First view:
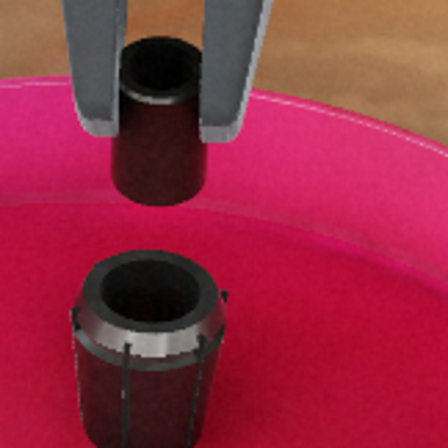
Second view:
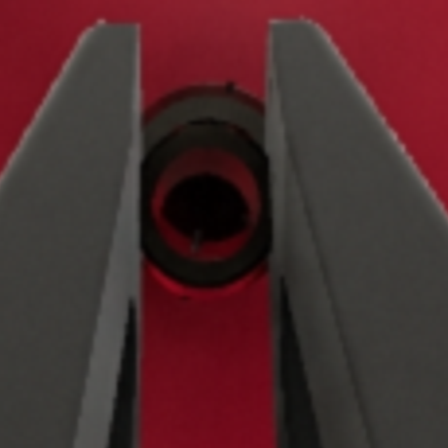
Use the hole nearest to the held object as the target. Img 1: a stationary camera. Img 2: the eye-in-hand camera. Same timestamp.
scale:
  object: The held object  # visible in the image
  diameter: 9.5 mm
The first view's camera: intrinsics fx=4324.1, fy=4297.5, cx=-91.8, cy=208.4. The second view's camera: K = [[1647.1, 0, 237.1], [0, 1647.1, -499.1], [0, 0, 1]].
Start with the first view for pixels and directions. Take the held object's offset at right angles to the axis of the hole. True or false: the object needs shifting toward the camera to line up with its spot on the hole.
True
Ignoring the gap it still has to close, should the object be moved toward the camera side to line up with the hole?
Yes
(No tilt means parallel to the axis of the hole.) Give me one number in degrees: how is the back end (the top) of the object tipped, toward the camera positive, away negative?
+8°
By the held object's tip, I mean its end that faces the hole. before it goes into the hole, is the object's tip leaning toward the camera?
no
